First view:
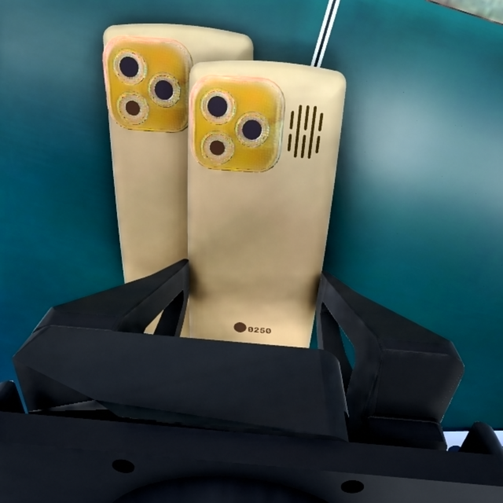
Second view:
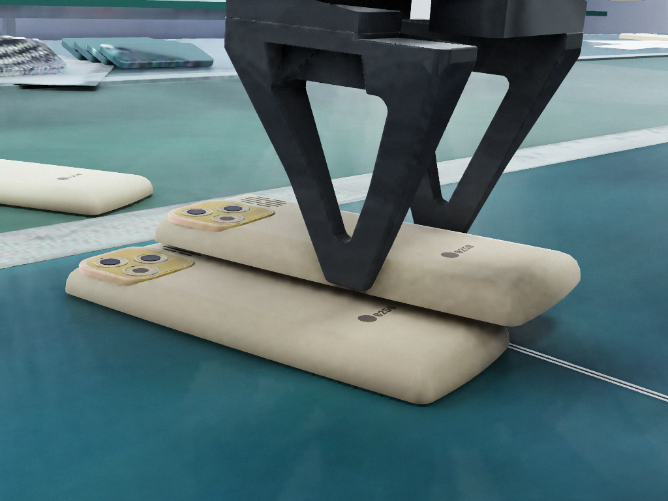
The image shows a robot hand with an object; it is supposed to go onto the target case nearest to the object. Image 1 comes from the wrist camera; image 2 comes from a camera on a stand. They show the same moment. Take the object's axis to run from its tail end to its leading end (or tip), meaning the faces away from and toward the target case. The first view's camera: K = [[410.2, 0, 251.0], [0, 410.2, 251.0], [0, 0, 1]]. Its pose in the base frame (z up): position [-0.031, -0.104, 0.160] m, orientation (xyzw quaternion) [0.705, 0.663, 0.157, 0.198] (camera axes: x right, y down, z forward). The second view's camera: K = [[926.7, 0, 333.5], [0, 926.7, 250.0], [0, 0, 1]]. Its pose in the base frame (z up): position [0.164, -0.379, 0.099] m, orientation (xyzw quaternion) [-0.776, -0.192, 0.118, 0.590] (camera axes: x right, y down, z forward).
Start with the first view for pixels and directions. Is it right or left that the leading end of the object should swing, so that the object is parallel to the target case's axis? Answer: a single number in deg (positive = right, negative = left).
-0.9
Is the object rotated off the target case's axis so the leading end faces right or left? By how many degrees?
0.9° right
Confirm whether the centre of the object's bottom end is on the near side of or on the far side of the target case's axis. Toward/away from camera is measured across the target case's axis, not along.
Far side
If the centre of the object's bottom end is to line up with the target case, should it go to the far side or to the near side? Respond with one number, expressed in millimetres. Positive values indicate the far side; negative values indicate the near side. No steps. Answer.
-2
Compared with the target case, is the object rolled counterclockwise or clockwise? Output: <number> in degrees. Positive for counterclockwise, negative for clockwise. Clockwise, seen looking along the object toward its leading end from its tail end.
-0.8
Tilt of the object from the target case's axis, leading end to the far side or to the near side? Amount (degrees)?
0.2° to the far side
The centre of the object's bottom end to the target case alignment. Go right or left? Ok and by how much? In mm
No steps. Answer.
34 mm left
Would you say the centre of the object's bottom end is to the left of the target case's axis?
No
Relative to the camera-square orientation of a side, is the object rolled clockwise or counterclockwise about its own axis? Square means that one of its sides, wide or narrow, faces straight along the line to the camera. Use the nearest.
Counterclockwise
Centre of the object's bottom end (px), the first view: (256, 245)
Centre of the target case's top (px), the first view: (177, 215)
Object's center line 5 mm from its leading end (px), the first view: (255, 251)
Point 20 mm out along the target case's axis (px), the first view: (166, 238)
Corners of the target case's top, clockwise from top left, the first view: (97, 34), (238, 40), (232, 340), (136, 334)
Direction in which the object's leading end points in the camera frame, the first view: [0.06, -0.48, 0.88]
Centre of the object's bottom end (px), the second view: (356, 258)
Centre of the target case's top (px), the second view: (273, 286)
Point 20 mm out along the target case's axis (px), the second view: (274, 222)
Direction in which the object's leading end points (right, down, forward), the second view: [-0.03, 0.96, 0.28]
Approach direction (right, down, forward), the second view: [-0.04, 0.96, 0.28]
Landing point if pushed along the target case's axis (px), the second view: (355, 268)
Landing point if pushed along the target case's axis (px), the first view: (256, 241)
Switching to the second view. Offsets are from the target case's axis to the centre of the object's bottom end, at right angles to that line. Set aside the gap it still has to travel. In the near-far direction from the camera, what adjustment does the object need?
Move it nearer the camera.
